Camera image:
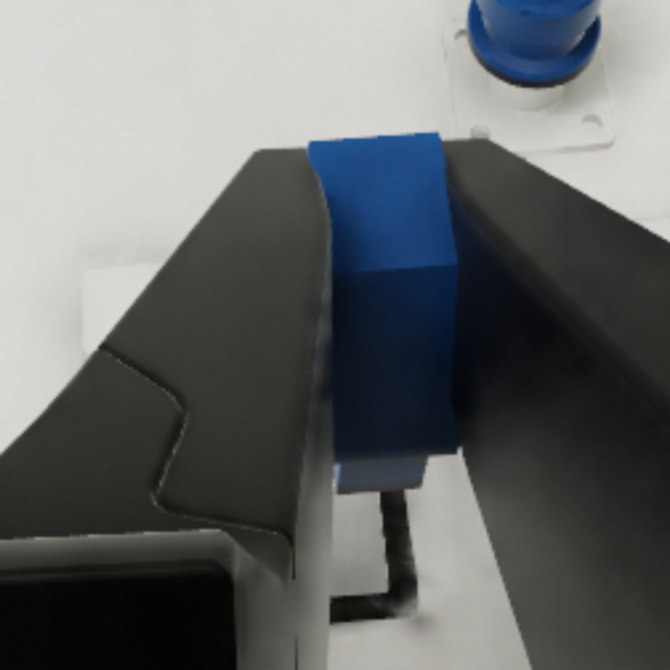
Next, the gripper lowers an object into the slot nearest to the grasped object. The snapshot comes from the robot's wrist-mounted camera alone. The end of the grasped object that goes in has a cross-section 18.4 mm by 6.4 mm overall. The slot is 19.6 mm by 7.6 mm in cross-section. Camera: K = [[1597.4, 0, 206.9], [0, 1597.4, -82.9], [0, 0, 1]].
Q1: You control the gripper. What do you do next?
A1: Tilt the object's tail end 4 deg left and 6 deg down in the image, pivoting on its lower end. Move the object 2.7 mm left. Then guide it straight in.
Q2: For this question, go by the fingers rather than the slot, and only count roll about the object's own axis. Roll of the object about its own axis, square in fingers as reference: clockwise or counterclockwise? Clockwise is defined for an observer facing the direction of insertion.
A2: counterclockwise
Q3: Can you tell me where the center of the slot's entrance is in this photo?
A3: (339, 487)
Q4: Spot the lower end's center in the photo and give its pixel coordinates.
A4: (362, 373)
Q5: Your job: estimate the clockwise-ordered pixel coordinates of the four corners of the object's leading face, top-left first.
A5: (307, 268), (385, 262), (422, 488), (336, 495)
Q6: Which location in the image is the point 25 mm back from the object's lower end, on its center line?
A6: (382, 213)
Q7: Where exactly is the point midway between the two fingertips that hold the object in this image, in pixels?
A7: (354, 216)
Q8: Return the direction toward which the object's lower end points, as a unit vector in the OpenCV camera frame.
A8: [0.02, 0.64, 0.77]
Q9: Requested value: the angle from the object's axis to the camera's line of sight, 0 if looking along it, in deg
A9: 24 deg
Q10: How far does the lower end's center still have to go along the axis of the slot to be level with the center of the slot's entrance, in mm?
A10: Unclear from nearly end-on: about 24 to 41 mm. A look from the side would settle it.
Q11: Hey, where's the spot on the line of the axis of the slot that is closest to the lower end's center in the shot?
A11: (326, 371)
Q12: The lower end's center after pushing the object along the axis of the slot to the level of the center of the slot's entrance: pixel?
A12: (367, 489)
